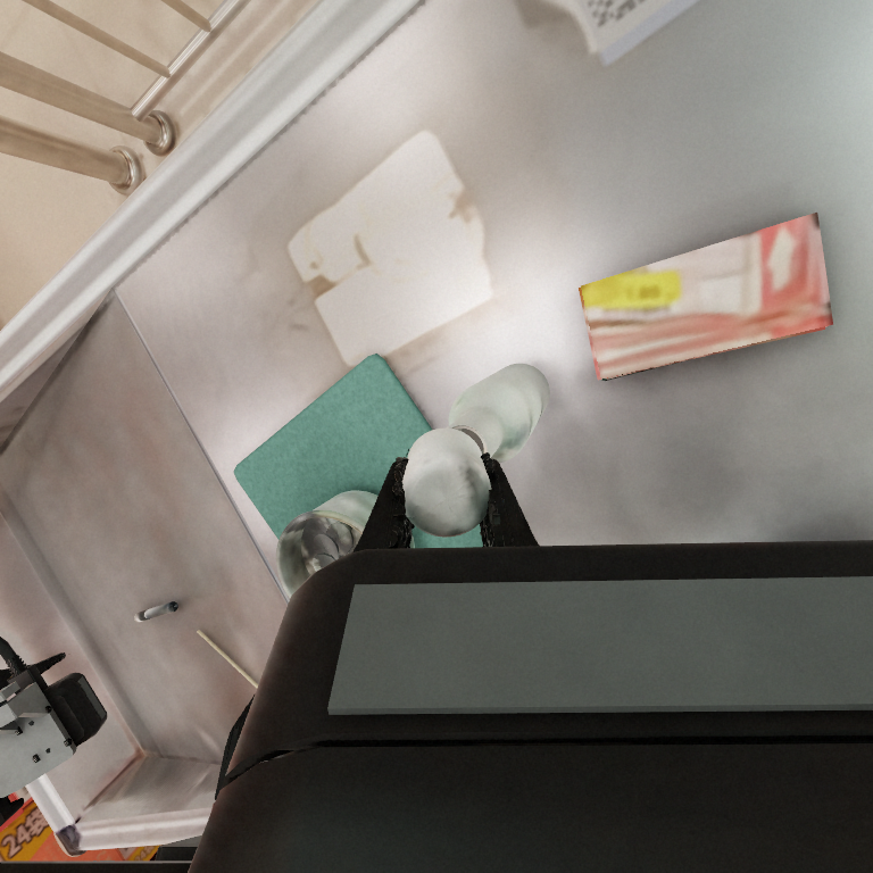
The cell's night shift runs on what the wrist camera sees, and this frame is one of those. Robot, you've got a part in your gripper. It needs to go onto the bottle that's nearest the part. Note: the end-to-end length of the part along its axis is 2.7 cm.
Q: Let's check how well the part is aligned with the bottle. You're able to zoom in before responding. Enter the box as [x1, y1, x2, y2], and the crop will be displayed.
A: [330, 390, 510, 570]
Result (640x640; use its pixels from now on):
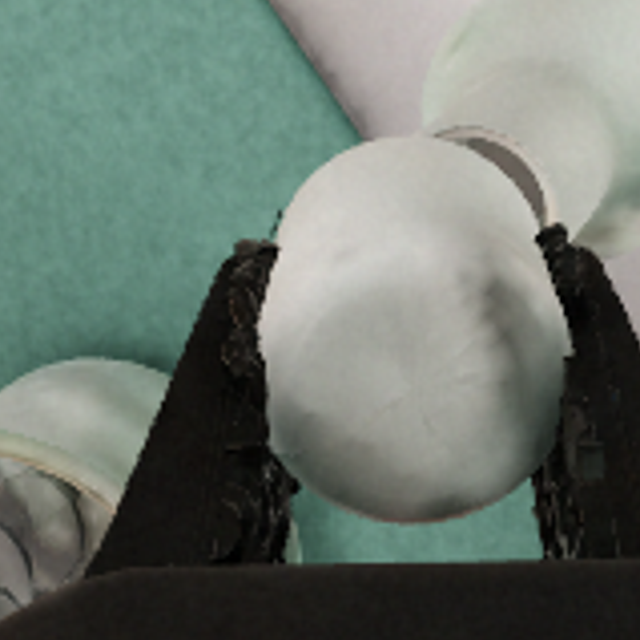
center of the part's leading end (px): (409, 268)
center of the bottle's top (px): (472, 211)
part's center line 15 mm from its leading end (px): (410, 330)
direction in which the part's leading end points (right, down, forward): [0.01, -0.26, 0.97]
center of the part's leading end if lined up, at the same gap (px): (409, 273)
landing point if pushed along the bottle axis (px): (471, 207)

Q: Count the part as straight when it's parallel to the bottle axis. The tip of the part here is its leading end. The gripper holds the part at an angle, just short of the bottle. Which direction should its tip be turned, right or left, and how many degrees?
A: Right, 18 degrees

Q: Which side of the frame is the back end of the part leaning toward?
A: Right

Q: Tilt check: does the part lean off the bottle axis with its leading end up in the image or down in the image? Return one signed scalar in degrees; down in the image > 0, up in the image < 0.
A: 0
